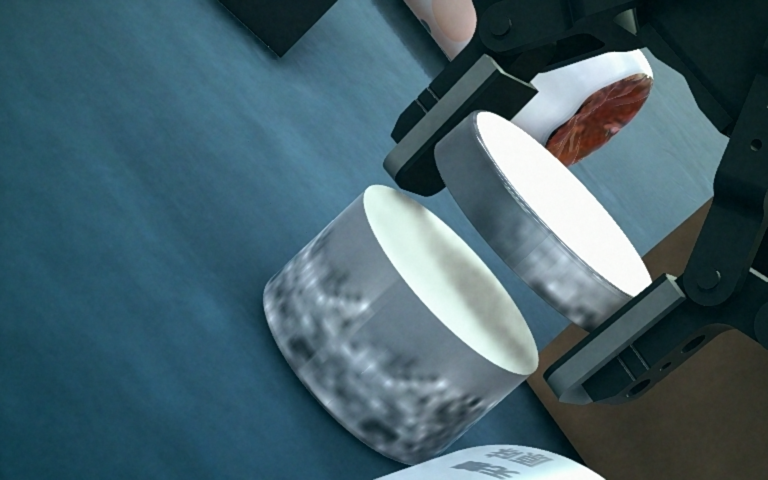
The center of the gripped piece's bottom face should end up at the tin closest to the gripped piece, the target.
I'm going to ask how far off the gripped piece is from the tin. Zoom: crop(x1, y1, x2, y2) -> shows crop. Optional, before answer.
crop(320, 0, 740, 420)
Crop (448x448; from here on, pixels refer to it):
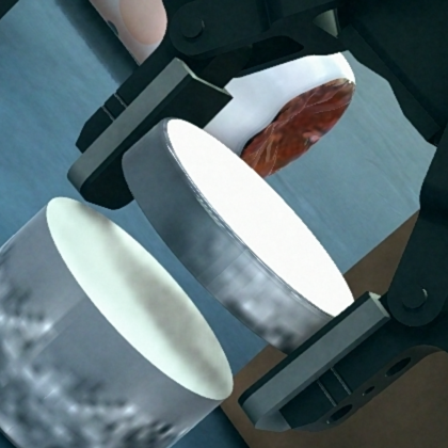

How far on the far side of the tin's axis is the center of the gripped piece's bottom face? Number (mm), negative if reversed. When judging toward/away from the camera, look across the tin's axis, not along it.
2.1

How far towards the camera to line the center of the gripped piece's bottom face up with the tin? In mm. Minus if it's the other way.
2.1

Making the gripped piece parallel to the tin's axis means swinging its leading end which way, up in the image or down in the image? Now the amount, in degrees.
up, 0.9°

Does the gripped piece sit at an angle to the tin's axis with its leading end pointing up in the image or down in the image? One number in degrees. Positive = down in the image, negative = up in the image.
0.9

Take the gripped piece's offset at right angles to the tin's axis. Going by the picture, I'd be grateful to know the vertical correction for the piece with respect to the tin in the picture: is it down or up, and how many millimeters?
Up, 5.1 mm

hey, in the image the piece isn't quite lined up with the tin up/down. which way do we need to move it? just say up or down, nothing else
up

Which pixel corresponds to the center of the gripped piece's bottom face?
(221, 254)

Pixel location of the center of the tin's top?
(141, 296)

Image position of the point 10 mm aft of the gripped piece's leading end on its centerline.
(254, 224)

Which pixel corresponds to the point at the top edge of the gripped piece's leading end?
(125, 152)

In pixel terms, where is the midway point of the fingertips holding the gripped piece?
(178, 299)

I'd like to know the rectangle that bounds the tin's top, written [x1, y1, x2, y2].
[47, 196, 232, 399]

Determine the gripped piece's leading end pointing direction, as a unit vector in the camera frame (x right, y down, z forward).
[-0.69, 0.66, 0.29]

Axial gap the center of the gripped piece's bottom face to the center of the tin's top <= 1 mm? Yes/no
no

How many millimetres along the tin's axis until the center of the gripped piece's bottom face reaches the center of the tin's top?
19.3 mm

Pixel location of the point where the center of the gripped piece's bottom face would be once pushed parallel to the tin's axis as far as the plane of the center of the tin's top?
(158, 311)
